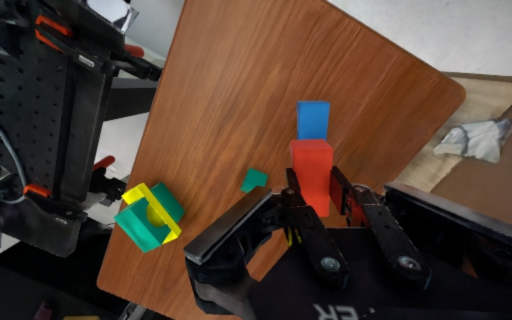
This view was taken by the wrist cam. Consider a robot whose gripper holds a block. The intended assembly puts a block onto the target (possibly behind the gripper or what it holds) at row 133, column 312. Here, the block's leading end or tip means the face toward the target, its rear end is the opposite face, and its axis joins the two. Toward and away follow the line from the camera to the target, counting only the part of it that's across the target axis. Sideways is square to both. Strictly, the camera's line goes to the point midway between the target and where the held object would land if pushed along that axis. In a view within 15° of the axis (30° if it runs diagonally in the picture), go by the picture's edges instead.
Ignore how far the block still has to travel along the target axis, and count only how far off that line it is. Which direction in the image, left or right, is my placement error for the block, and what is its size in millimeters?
Left, 23.0 mm
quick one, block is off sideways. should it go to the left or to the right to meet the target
to the right
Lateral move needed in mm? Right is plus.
23.0 mm
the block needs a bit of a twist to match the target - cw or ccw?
cw
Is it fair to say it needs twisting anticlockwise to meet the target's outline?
No
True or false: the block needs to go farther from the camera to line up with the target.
False
